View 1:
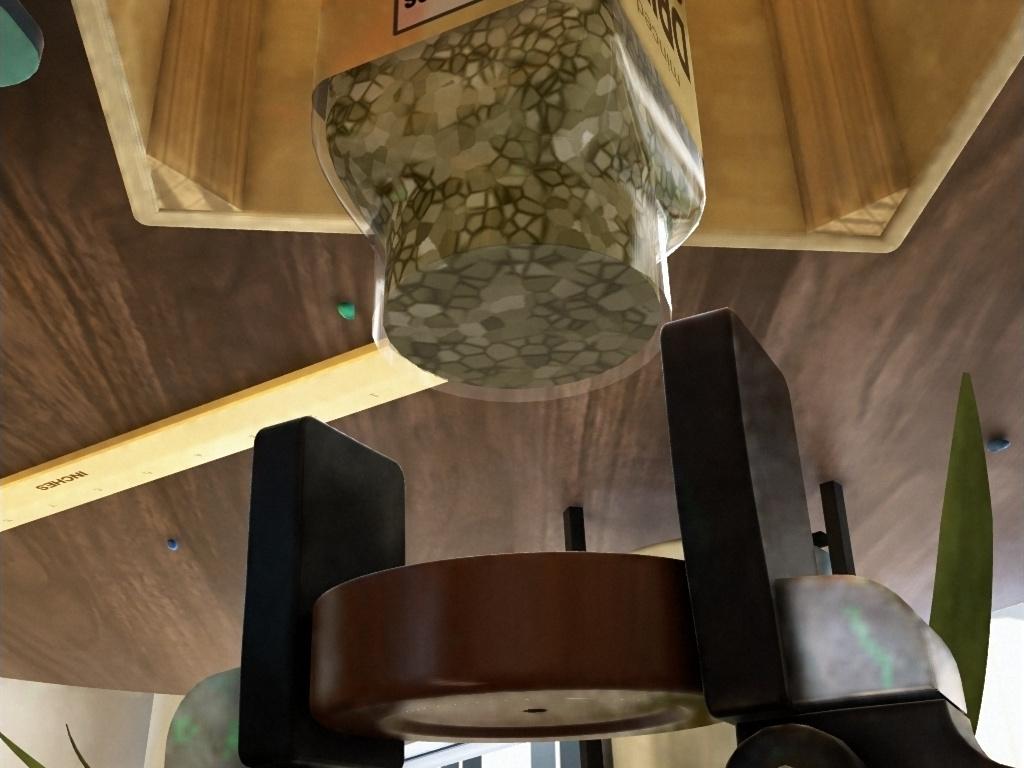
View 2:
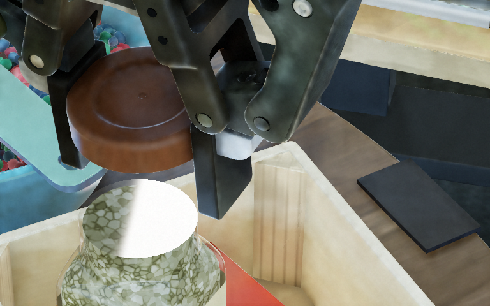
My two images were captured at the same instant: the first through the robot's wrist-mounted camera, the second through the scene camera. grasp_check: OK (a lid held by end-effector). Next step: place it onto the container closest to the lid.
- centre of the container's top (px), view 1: [521, 332]
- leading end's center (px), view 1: [531, 604]
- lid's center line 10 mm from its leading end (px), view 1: [535, 703]
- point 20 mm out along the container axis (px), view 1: [526, 482]
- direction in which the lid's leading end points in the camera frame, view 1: [-0.02, -0.92, 0.39]
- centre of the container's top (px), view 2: [137, 217]
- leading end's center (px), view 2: [146, 122]
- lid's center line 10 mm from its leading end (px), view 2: [142, 97]
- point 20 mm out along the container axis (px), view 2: [136, 167]
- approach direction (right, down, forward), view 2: [-0.01, 0.77, 0.64]
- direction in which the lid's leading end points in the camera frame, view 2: [0.08, 0.73, 0.68]
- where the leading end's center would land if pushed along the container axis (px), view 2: [149, 212]
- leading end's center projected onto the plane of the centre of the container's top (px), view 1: [522, 314]
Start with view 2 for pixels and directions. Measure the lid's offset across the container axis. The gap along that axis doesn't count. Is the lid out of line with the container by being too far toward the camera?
No
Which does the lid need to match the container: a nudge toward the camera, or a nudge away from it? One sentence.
It needs a nudge toward the camera.
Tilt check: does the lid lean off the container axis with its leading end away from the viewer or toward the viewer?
away
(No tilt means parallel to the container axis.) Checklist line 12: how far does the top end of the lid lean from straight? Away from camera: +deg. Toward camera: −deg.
-3°
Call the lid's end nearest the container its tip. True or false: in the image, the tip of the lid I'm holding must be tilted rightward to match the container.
False
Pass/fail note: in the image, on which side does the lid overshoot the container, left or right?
Right
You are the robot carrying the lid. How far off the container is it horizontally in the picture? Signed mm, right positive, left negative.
+3.6 mm
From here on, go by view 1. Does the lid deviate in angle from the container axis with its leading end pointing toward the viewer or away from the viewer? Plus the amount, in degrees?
6° toward
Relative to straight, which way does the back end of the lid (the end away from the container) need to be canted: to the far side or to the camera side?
Camera side
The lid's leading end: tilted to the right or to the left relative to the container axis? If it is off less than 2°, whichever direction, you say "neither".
neither
